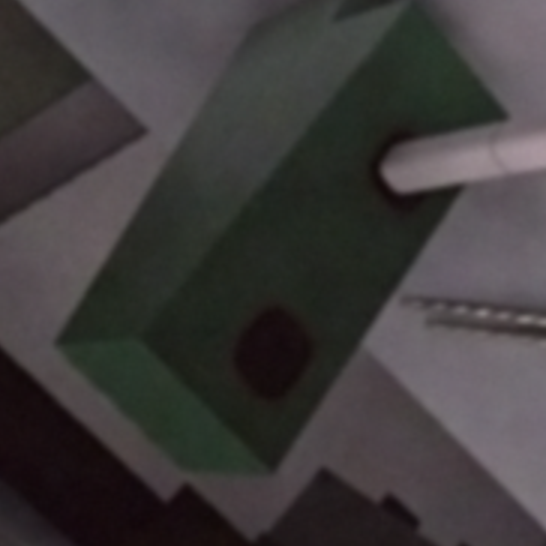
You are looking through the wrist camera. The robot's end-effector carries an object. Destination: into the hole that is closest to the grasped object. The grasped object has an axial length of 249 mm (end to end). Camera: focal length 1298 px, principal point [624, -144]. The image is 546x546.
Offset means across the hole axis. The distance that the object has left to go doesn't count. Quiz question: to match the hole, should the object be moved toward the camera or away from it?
Away from it
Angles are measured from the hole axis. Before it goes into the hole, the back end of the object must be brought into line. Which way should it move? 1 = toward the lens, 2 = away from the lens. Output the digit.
1
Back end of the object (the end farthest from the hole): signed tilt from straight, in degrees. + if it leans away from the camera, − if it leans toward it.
2°
